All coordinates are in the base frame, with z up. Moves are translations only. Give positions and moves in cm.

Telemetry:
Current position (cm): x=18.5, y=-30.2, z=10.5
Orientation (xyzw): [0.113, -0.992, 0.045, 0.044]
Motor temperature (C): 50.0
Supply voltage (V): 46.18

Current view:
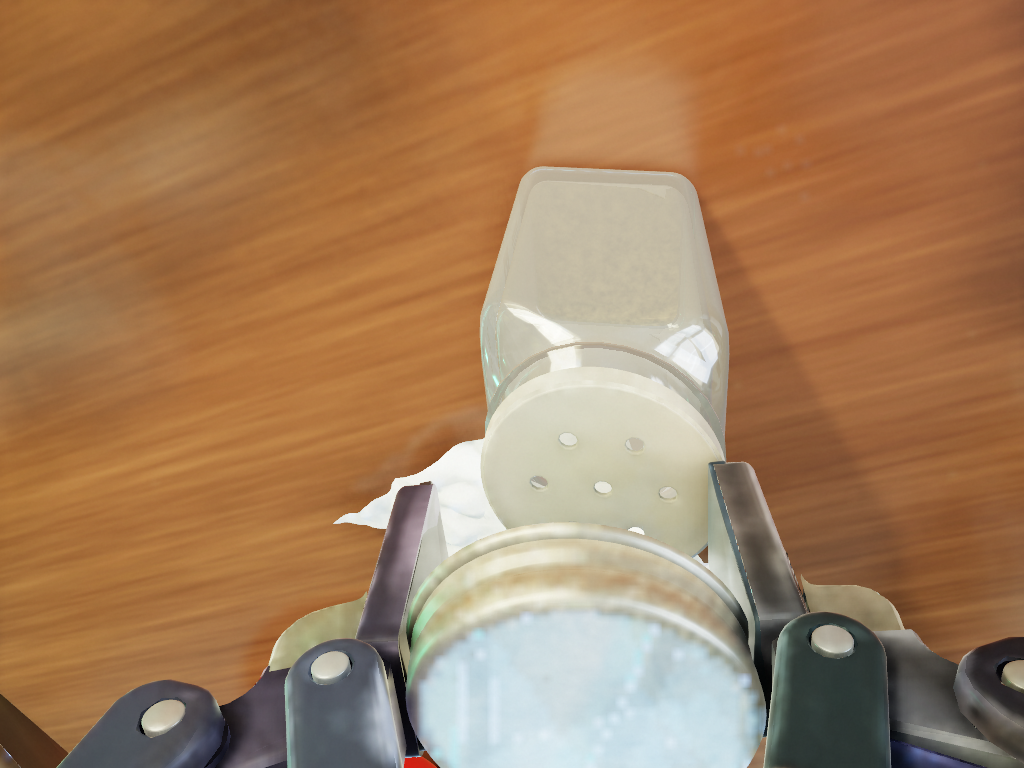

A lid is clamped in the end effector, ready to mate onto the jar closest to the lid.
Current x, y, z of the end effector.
x=18.5, y=-30.2, z=10.5

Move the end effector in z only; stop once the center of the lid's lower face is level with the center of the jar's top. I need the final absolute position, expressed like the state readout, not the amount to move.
x=18.5, y=-30.2, z=7.1

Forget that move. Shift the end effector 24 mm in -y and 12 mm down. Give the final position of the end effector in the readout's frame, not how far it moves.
x=18.5, y=-32.6, z=9.3
